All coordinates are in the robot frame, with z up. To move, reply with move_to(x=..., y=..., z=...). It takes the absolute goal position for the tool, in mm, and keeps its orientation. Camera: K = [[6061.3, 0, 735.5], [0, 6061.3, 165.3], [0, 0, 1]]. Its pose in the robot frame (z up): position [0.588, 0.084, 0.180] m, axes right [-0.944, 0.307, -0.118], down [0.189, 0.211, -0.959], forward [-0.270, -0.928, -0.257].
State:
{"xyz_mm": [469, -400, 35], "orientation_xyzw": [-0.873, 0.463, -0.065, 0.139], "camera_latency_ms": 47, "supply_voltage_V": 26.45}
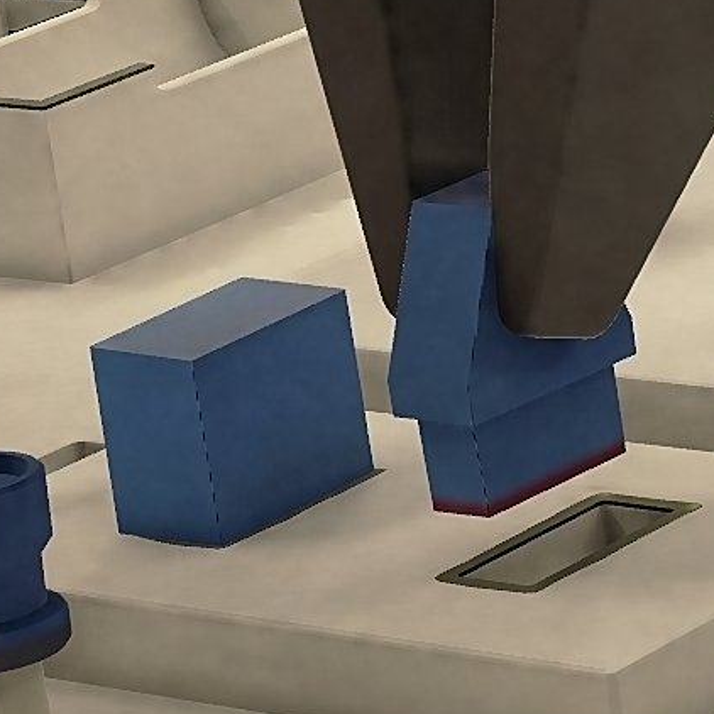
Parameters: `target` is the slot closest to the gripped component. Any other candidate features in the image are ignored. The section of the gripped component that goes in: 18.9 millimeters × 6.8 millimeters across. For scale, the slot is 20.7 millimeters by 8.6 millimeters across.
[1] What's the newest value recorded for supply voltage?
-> 26.45 V
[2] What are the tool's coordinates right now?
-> [469, -400, 35]
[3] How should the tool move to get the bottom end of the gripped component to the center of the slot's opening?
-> move_to(x=466, y=-400, z=29)
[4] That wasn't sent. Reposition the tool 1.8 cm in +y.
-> move_to(x=469, y=-382, z=35)
